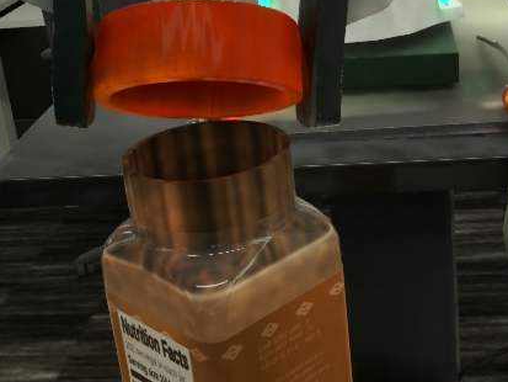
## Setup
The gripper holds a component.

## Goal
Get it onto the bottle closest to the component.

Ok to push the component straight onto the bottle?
Not yet. Swing the component's top 6.6° left and 29.2° towards the camera, pivoting on its lower end. Then push it straight on.
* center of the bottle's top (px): [206, 148]
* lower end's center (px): [199, 100]
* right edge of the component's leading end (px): [302, 99]
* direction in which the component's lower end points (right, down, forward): [0.03, 0.99, -0.15]
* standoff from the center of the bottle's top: 11 mm
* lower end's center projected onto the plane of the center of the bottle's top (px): [206, 149]
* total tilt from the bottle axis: 29.9°
